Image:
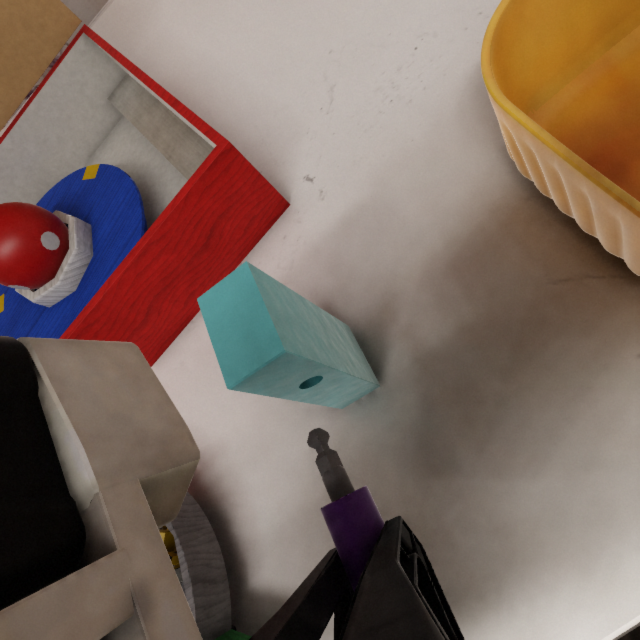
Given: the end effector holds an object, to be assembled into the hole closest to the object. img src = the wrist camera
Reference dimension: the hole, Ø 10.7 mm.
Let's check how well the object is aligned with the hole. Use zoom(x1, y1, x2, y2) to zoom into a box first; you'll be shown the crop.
zoom(240, 340, 430, 530)
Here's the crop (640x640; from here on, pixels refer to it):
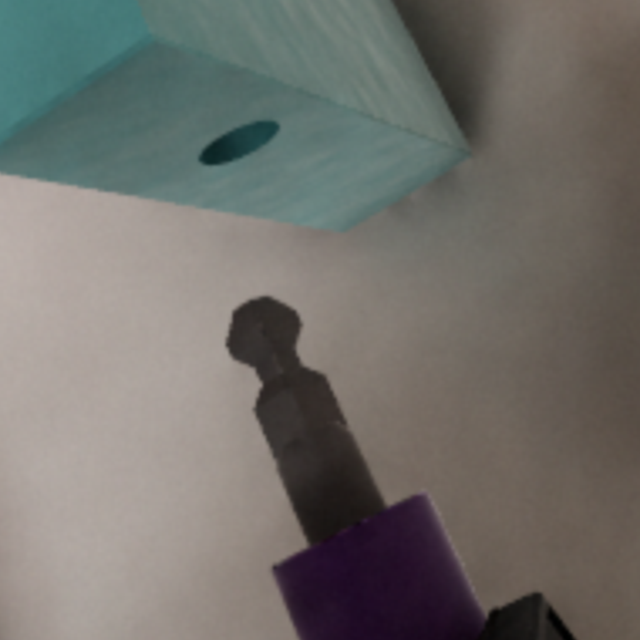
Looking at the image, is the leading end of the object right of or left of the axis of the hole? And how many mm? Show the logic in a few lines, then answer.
Leading end at [250, 302], hole at [239, 143]
Gap along the axis ≈ 20.2 mm
Pushed straight in, it lands at [182, 143]
Its miss has a component of 52.2 px left
Scale that way ≈ 8.4 px/mm
Offset = 52.2 / 8.4 = 6.2 mm
=> 6.2 mm left
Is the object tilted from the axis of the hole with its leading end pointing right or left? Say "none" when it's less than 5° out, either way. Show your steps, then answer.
Leading end at [250, 302]
30 mm back along its center line: [370, 576]
If it were straight, that would be at [367, 577]
The difference has a component of 2.4 px right
At about 9.99 px/mm, that's 2.4 / 9.99 = 0.2 mm
Its tail end leans asin(0.2 / 30) = 0° that way
=> none
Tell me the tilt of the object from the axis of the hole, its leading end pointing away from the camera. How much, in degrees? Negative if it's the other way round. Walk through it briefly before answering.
If it were straight, the object would be seen about 77° from end-on
It's seen about 80° from end-on
Its tail end leans 80 - 77 = 3° away from the camera, so its leading end points towards the camera
=> -3
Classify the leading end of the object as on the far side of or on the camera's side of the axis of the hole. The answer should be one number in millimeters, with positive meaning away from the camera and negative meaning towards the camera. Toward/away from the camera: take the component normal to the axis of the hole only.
-8.4
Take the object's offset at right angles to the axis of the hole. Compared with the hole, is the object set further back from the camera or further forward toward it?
Further forward
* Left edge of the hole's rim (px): [199, 161]
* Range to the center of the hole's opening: 17.0 cm
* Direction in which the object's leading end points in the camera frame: [-0.41, -0.82, 0.39]
